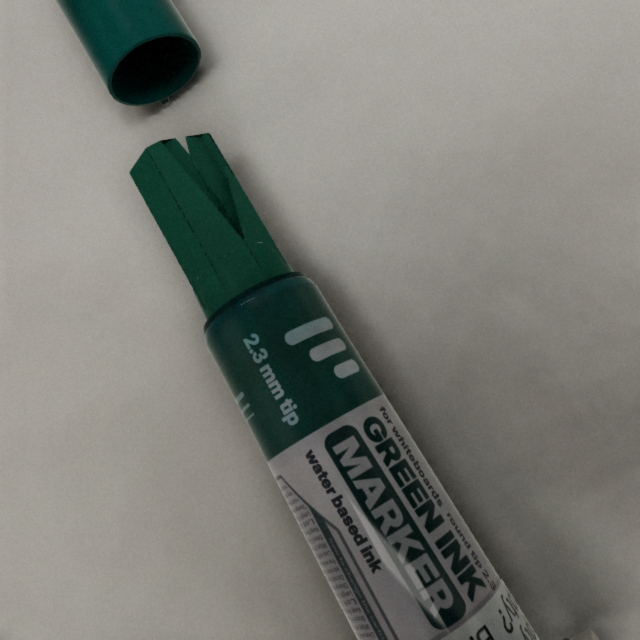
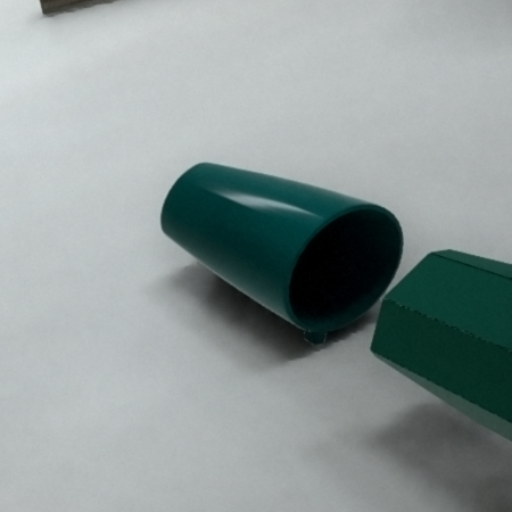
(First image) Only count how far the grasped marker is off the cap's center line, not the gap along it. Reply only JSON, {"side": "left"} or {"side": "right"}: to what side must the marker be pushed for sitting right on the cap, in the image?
{"side": "right"}
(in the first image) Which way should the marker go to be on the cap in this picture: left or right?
right
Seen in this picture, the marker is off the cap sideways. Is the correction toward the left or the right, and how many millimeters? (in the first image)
Toward the right, 5 mm
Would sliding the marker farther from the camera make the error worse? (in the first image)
No
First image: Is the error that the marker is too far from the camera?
No
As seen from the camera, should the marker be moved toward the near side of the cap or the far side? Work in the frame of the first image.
far
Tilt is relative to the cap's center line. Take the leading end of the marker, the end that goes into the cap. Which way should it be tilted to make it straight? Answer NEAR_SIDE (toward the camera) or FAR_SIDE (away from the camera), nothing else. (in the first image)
NEAR_SIDE
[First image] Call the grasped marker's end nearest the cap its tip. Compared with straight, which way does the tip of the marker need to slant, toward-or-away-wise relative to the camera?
Toward the camera
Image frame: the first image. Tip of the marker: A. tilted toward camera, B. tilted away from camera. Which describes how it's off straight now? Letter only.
B
